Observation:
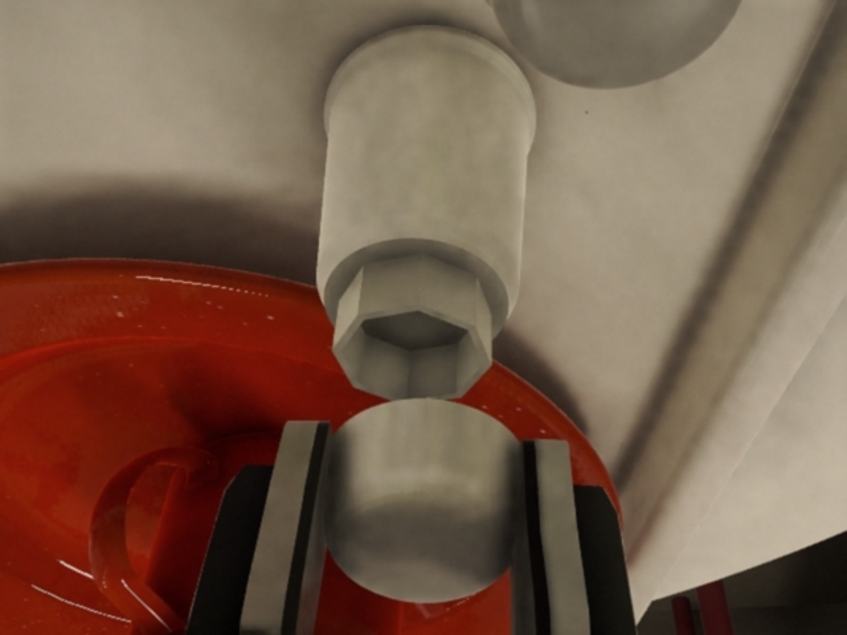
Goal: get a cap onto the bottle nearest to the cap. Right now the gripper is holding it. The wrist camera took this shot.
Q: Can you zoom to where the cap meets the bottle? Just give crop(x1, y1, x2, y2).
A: crop(260, 260, 630, 630)
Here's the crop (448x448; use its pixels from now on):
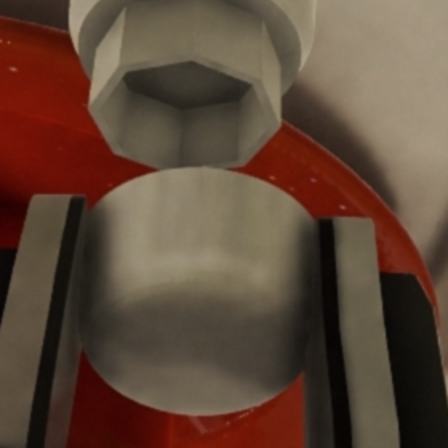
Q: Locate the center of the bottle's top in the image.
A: (184, 118)
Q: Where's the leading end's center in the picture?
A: (200, 256)
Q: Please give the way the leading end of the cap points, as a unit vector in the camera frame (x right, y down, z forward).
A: [0.04, -0.63, 0.77]
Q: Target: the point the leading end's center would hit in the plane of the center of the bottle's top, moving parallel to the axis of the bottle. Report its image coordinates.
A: (206, 148)
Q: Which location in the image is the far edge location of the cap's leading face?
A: (195, 333)
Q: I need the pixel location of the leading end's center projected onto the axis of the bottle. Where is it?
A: (176, 227)
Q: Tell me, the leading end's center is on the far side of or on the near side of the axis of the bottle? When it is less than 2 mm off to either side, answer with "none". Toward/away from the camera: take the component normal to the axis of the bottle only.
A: Far side
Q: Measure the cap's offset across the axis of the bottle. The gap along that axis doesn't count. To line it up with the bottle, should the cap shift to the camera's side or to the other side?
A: the camera's side
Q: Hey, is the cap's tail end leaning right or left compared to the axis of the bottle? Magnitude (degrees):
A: 0°
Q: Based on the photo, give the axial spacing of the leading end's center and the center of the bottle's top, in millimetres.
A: 18 mm
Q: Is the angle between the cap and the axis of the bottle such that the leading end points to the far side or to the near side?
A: Far side
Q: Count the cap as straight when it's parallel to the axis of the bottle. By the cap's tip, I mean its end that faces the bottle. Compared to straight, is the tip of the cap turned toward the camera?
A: No
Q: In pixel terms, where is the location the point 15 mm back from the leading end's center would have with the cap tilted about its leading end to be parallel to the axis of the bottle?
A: (195, 361)
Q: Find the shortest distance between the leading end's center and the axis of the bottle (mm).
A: 7 mm
